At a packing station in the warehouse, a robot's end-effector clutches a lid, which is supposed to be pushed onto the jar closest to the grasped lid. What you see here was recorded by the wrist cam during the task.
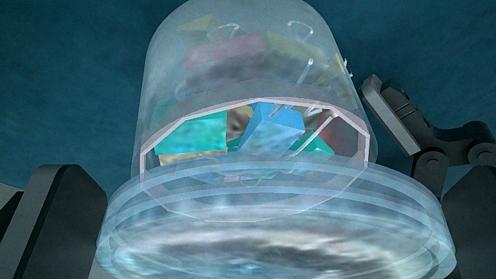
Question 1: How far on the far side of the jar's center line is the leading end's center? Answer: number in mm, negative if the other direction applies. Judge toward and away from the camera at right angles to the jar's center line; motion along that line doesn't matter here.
-12
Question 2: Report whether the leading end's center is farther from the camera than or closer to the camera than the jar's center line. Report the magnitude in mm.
closer, 12 mm
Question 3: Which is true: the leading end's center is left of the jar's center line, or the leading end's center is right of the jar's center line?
right
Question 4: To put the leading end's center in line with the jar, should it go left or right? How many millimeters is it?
left, 2 mm
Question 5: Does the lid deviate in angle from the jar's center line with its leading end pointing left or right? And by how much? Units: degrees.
right, 7.7 degrees
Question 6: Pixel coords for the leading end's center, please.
(269, 237)
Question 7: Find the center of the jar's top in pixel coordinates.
(255, 177)
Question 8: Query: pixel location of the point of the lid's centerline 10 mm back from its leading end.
(269, 269)
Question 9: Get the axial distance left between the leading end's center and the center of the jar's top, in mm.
29 mm
